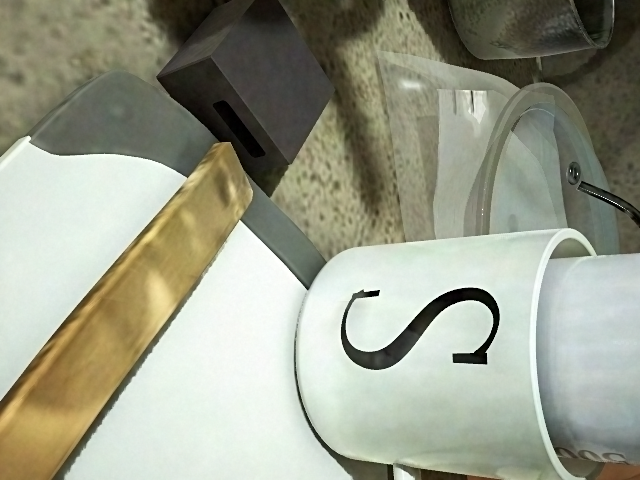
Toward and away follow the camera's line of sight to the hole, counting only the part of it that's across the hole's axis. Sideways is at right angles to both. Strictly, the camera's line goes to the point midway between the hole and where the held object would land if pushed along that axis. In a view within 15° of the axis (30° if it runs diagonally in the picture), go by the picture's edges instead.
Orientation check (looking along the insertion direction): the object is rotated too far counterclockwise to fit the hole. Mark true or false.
False
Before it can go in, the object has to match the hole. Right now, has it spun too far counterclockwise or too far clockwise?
clockwise
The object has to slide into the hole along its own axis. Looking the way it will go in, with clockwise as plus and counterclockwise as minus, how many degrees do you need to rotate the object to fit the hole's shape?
-8°
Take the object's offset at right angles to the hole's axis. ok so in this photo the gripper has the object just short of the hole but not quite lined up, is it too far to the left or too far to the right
too far to the right
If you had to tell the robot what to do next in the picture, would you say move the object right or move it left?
I'd say move it left.
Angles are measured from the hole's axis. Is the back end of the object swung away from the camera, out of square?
No
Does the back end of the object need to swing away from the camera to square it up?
Yes
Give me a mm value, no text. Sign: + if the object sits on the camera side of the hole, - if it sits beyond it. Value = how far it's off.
-5.0
